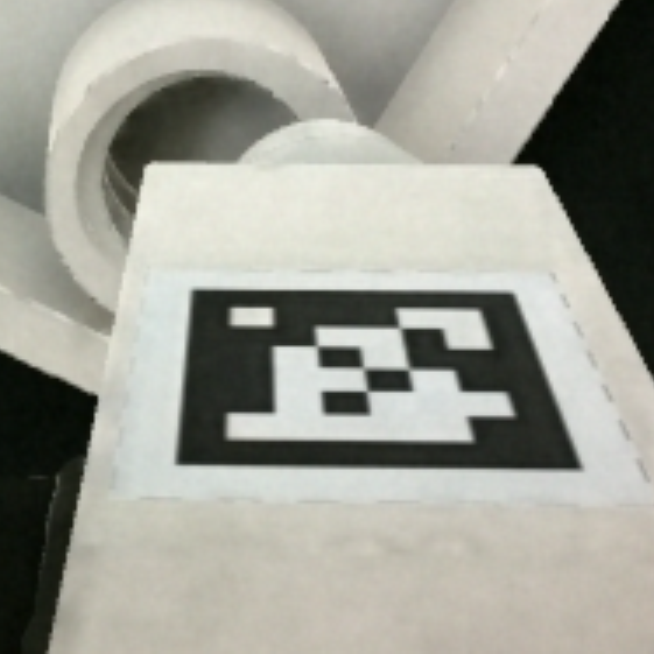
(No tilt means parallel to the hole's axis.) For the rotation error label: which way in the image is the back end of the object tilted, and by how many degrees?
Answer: Left, 6°
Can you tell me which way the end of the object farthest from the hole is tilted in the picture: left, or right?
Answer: Left
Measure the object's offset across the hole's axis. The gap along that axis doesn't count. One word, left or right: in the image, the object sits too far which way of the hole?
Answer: right
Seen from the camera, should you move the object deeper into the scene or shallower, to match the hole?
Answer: Shallower
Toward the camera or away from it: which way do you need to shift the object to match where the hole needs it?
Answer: Toward
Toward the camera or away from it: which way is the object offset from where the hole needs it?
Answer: Away
